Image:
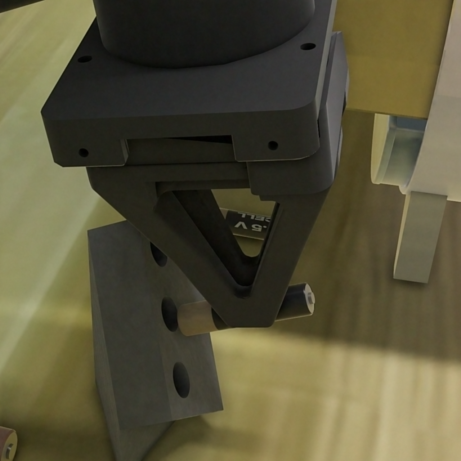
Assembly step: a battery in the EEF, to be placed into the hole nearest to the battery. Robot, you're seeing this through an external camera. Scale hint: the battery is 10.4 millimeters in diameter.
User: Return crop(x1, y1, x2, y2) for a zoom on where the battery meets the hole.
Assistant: crop(140, 270, 240, 370)
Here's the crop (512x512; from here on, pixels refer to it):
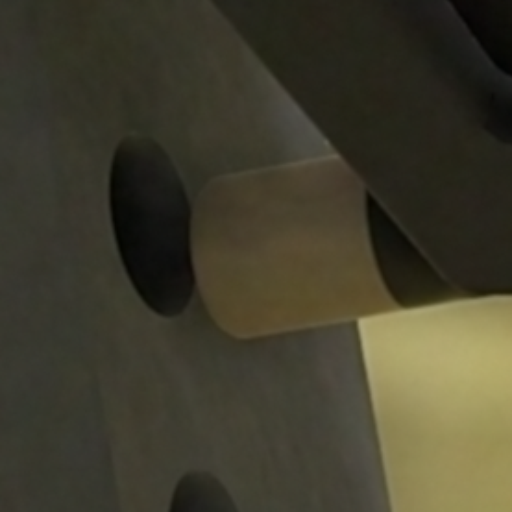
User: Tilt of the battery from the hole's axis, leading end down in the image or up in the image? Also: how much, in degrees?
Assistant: Up, 2°
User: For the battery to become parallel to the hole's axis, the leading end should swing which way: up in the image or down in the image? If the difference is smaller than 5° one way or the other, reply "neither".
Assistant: neither
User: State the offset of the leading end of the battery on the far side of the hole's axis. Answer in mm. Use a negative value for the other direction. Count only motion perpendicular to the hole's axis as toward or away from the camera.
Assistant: 1.9
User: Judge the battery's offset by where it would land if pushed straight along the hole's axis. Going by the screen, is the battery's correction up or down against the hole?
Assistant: The correction is up on the screen.
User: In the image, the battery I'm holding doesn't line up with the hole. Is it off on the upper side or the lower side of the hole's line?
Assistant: lower
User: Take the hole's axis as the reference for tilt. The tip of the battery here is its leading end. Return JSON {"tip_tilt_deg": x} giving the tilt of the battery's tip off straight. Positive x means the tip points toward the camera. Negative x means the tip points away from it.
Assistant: {"tip_tilt_deg": 2}
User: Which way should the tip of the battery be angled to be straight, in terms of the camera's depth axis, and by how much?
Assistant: Away from the camera, 2°
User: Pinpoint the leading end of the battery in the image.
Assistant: (221, 259)
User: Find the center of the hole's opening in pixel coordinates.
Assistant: (153, 224)
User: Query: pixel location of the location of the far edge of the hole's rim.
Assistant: (192, 216)
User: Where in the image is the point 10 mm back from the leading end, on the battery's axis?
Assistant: (365, 233)
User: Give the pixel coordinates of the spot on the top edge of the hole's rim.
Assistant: (133, 132)
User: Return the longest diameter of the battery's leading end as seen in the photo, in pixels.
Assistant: 163 px
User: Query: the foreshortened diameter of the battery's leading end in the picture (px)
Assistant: 63 px
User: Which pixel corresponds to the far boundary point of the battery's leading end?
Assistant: (251, 251)
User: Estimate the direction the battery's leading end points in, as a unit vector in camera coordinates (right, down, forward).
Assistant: [-0.93, 0.19, 0.33]
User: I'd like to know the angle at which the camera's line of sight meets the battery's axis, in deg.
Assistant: 67°
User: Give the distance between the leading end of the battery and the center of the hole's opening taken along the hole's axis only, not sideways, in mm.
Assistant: 3.2 mm
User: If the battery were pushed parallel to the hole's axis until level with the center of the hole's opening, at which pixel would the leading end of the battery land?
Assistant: (176, 268)
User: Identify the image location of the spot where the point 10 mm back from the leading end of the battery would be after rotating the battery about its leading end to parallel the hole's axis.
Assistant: (362, 228)
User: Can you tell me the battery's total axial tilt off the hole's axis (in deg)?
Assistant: 3°
